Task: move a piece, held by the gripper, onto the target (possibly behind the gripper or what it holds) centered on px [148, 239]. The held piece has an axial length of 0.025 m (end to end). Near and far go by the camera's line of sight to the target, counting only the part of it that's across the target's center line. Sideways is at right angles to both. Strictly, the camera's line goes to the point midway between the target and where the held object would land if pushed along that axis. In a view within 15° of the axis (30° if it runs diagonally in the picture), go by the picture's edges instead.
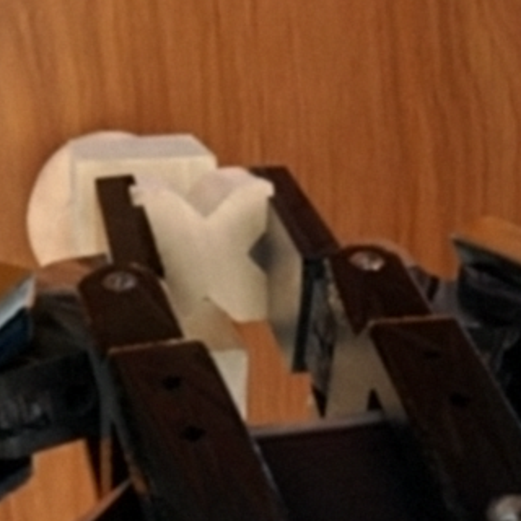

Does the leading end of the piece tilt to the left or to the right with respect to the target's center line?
Left

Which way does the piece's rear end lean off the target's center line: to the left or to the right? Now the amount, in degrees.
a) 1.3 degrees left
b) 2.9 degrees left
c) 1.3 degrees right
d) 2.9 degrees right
d

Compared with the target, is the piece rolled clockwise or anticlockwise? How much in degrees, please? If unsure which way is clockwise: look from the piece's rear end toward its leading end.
Anticlockwise, 0.3 degrees

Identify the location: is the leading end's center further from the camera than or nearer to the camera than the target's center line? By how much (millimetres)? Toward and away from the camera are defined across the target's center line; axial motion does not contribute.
Nearer, 2.7 mm

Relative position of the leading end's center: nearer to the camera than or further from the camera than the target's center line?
Nearer

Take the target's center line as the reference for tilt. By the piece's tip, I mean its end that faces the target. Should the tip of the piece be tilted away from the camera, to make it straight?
No

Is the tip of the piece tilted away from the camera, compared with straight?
Yes

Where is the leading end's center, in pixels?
(181, 232)

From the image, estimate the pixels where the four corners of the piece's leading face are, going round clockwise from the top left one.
(117, 174), (240, 166), (243, 287), (122, 296)

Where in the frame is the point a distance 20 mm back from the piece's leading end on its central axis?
(200, 252)

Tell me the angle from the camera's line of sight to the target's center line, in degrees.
17.3 degrees

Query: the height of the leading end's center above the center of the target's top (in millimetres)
14.6 mm

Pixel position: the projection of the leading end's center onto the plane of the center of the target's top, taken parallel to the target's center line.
(171, 213)
